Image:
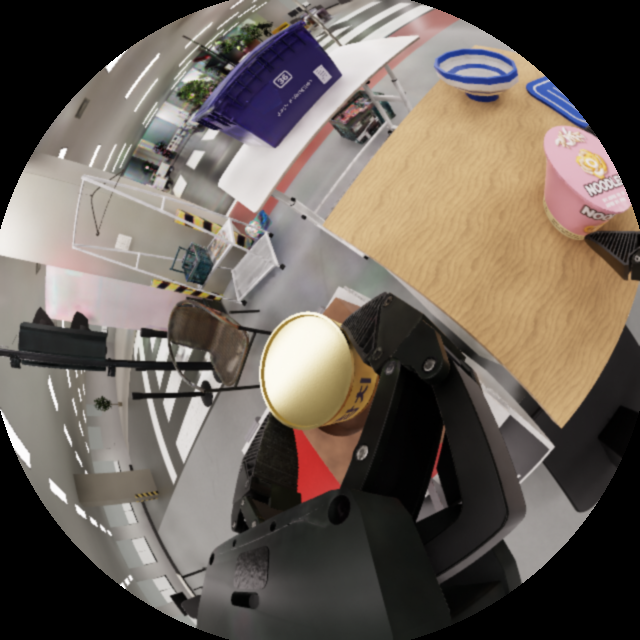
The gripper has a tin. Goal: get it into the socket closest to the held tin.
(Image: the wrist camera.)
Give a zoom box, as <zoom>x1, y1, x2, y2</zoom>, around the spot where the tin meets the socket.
<zoom>210, 230, 460, 480</zoom>
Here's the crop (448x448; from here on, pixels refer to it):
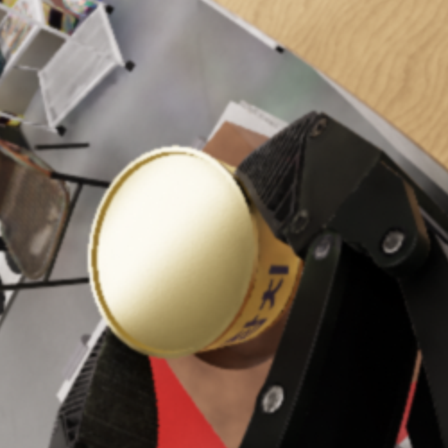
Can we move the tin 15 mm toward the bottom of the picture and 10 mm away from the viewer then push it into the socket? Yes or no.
No. Tilt the tin's tail end 6.6 deg toward the bottom of the picture, pivoting on its leading end. Then make that move, and push it straight in.
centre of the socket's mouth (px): (223,291)
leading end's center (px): (220,257)
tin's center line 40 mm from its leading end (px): (157,251)
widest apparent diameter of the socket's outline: 162 px
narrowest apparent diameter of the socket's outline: 138 px
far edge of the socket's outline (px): (161,300)
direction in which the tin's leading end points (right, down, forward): [0.58, 0.24, 0.78]
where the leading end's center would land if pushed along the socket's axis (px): (234,255)
